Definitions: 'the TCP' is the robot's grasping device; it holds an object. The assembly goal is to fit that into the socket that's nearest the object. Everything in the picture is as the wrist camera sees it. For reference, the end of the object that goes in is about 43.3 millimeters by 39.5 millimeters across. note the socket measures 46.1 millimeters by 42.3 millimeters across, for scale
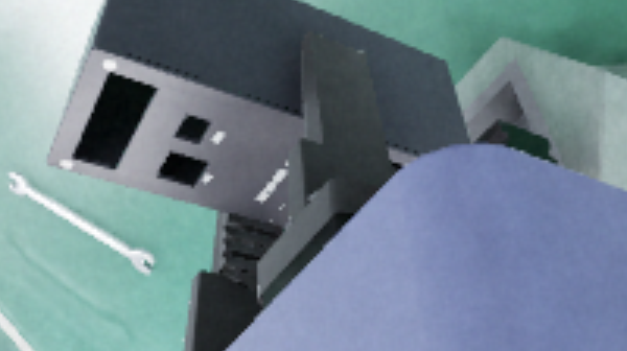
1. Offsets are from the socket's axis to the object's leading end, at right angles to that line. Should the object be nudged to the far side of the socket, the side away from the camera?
Yes
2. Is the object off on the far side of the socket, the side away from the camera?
No
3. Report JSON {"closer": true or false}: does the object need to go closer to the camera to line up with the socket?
{"closer": false}
